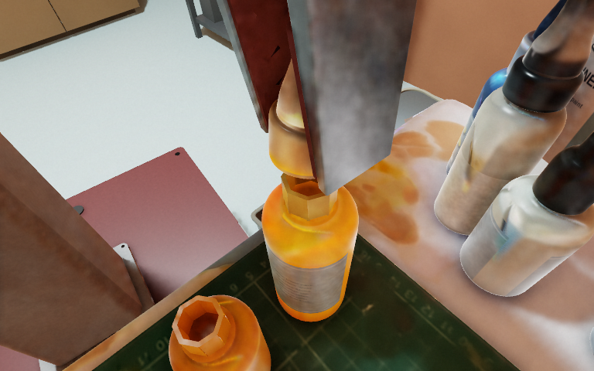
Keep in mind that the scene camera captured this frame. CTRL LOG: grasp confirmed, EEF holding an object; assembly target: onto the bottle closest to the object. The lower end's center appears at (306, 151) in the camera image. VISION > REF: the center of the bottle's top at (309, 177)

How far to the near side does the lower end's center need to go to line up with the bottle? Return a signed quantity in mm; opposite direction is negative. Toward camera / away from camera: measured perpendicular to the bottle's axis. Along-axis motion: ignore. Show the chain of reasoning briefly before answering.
Lower end at (306, 151), bottle at (309, 177)
Gap along the axis ≈ 7.3 mm
Pushed straight on, it lands at (307, 168)
Its miss has a component of 9.3 px to the far side
Scale that way ≈ 2.38 px/mm
Offset = 9.3 / 2.38 = 3.9 mm
So: 3.9
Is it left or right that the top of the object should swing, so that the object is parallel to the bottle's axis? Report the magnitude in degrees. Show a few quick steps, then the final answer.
Lower end at (306, 151)
10 mm back along its center line: (308, 125)
If it were straight, that would be at (306, 125)
The difference has a component of 2.6 px right
At about 3.61 px/mm, that's 2.6 / 3.61 = 0.7 mm
Its top leans asin(0.7 / 10) = 4° that way, so its lower end points left
So: left, 4°
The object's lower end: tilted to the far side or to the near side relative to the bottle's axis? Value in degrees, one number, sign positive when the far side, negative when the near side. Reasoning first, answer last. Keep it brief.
If it were straight, the object would be seen about 45° from end-on
It's seen about 47° from end-on
Its top leans 47 - 45 = 2° to the far side, so its lower end points to the near side
So: -2
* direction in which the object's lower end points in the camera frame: [-0.03, 0.66, 0.75]
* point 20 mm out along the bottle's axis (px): (308, 127)
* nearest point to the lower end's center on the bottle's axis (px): (309, 161)
